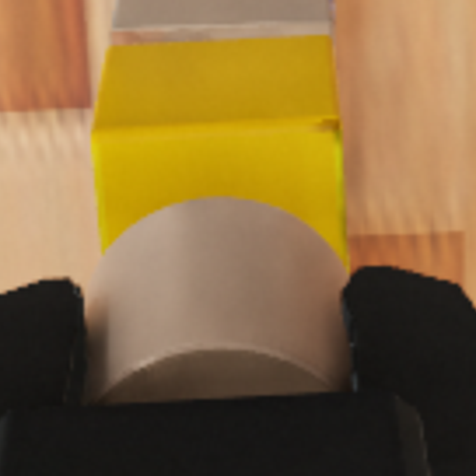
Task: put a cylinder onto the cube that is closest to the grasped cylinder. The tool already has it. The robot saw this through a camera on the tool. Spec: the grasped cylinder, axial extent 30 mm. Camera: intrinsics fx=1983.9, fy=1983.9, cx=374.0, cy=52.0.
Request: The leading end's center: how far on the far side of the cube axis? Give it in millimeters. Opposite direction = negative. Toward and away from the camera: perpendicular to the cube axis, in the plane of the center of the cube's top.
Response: -3.2
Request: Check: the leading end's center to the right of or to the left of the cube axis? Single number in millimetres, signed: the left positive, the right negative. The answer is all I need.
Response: 0.3
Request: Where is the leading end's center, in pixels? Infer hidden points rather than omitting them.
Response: (220, 316)
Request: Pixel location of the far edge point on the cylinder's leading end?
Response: (218, 432)
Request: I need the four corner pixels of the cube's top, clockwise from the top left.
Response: (87, 133), (344, 119), (353, 333), (107, 348)
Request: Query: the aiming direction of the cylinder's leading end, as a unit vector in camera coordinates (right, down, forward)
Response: [-0.07, -0.38, 0.92]
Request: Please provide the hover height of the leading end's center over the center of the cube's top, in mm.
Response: 25.0 mm
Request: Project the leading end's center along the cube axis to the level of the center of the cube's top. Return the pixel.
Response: (221, 211)
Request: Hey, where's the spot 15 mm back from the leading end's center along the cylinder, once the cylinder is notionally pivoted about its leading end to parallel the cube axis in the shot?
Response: (219, 390)
